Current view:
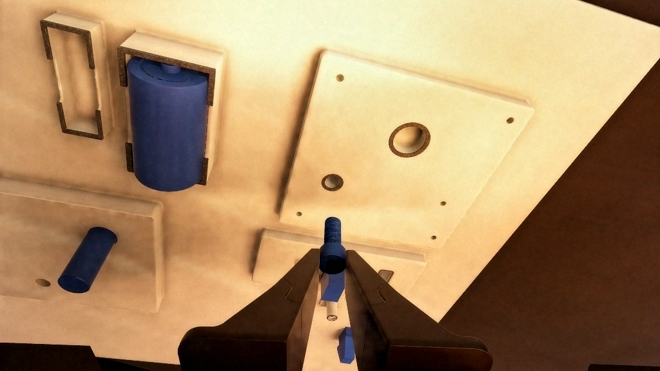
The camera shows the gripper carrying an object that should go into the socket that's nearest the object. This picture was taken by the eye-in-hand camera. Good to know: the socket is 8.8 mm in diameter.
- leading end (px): (332,222)
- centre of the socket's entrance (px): (332,182)
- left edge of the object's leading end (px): (324,222)
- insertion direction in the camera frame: [-0.03, -0.64, 0.77]
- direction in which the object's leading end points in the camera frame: [0.02, -0.59, 0.81]
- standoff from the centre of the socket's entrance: 34 mm
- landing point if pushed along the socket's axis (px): (330,179)

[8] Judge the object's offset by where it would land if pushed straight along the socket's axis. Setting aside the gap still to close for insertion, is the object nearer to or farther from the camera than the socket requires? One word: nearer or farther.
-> nearer

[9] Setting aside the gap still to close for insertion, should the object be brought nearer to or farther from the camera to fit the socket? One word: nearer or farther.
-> farther

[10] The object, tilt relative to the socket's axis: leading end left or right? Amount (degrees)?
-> right, 3 degrees

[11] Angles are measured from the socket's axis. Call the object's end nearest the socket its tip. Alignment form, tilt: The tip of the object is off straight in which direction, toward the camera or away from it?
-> The tip is off straight by 4° away from the camera.

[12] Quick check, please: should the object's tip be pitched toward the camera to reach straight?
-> Yes
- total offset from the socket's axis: 3 mm
